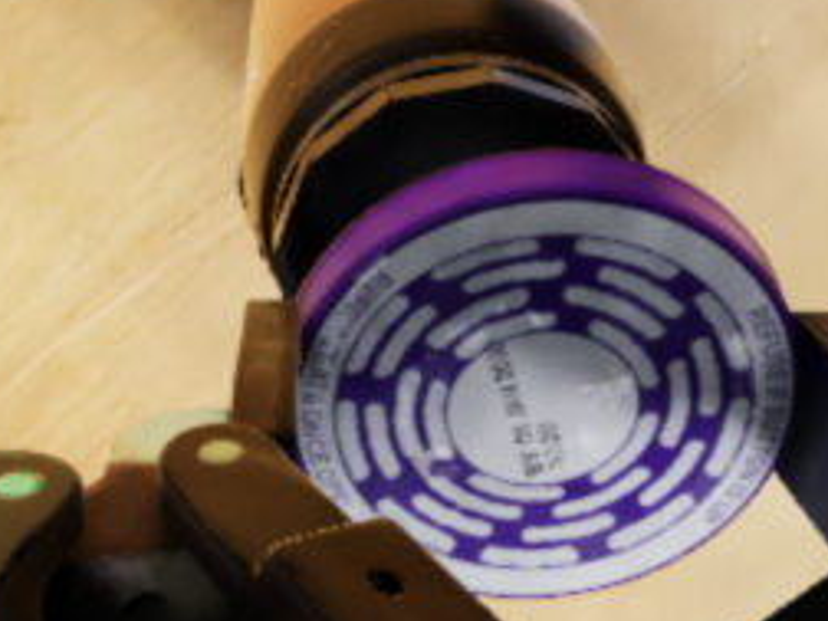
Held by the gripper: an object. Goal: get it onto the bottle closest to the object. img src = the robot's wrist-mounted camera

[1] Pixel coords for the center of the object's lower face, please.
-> (532, 370)
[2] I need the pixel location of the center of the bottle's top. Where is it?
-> (471, 266)
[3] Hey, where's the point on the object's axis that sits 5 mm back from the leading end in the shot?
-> (538, 394)
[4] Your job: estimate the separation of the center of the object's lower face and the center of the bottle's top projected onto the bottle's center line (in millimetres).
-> 26.4 mm
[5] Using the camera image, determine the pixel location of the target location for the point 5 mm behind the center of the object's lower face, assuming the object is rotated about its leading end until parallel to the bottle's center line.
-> (539, 392)
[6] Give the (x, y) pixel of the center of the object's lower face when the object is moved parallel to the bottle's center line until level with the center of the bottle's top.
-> (499, 274)
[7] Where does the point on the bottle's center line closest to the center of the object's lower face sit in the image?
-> (499, 362)
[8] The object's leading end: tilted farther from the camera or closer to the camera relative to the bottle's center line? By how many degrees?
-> closer, 4°
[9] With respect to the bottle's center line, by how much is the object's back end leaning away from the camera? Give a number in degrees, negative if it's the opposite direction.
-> 4
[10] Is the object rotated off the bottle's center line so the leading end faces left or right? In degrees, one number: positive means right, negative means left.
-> 3
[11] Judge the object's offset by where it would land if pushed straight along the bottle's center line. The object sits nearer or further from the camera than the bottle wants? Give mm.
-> Further, 2.6 mm.
